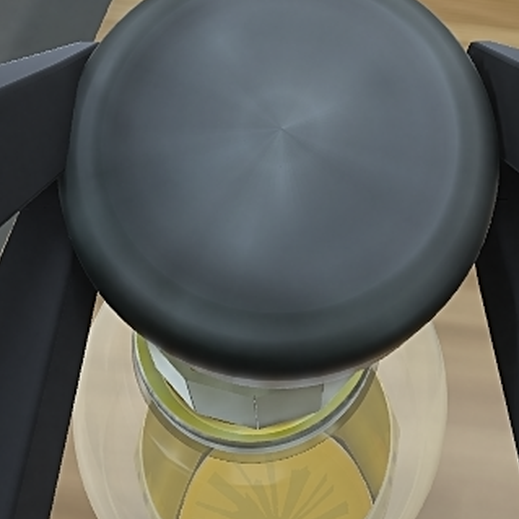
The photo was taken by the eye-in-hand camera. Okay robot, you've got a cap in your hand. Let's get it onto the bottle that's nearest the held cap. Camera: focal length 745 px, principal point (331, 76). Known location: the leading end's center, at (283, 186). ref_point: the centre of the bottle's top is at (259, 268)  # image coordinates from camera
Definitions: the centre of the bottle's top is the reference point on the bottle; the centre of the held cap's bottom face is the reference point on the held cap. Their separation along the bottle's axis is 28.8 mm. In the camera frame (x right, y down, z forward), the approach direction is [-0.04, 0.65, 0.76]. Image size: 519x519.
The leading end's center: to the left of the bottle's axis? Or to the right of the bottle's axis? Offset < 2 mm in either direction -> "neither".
Right

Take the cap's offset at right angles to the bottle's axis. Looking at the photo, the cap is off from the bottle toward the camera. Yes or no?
Yes

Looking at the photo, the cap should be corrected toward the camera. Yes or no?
No

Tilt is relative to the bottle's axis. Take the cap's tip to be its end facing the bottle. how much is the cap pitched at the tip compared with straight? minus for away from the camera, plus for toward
-16°

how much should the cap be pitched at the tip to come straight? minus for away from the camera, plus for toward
+16°
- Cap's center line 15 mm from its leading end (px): (282, 140)
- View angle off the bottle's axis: 26°
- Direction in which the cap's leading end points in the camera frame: [-0.05, 0.42, 0.91]
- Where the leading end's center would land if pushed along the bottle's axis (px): (284, 294)
